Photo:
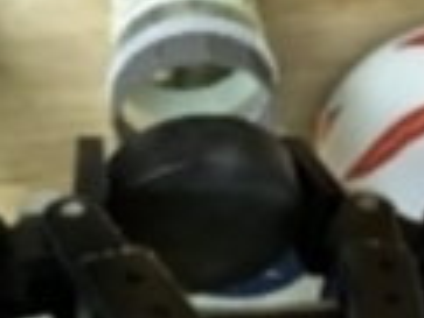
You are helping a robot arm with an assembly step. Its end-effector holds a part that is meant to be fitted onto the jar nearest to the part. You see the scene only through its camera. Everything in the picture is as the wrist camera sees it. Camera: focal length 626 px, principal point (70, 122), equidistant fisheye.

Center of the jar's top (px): (197, 125)
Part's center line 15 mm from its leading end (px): (203, 235)
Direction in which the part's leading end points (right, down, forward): [0.01, -0.64, 0.77]
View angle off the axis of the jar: 45 deg
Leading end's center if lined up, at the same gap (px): (201, 167)
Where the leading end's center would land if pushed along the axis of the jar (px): (191, 149)

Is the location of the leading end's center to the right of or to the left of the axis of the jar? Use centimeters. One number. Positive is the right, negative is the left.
-0.22

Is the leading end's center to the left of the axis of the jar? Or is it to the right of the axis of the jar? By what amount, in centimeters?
Left, 0.22 cm

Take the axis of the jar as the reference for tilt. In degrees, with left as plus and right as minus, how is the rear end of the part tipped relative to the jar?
-4°

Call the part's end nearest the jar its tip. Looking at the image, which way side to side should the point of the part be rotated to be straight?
Right

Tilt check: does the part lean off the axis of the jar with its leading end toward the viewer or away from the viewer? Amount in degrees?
Away, 4 deg

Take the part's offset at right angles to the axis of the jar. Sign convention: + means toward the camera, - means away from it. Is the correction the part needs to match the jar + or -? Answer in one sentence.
The correction is +.
